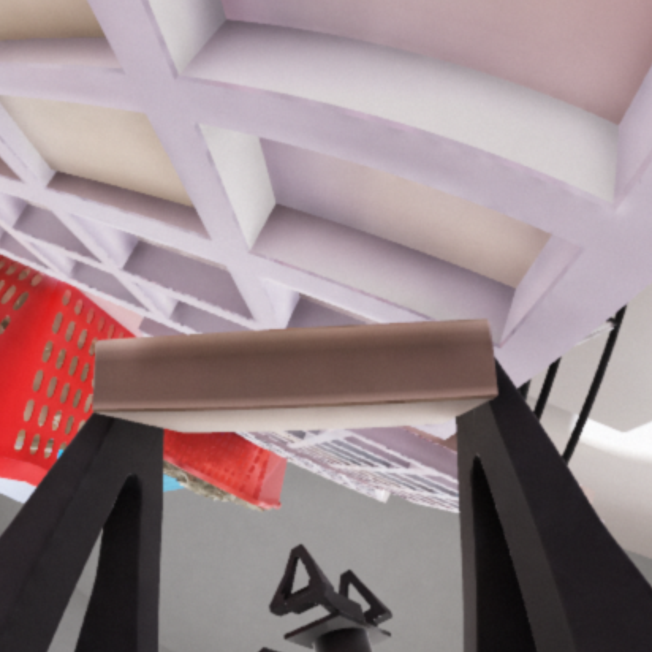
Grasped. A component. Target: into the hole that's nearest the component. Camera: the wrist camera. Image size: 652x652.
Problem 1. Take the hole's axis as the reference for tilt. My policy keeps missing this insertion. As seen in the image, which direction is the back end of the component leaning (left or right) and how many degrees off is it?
Right, 26 degrees

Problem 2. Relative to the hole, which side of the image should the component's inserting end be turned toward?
Right

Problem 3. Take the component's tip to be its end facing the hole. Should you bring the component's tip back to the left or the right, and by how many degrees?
The right, 26°

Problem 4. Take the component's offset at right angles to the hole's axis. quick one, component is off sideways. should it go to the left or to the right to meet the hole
to the right

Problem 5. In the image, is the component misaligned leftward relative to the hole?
Yes

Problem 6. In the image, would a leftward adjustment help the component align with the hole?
No

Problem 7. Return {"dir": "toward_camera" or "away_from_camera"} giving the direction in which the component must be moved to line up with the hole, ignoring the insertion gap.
{"dir": "toward_camera"}

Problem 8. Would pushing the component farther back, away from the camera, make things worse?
Yes

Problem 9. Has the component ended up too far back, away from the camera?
Yes
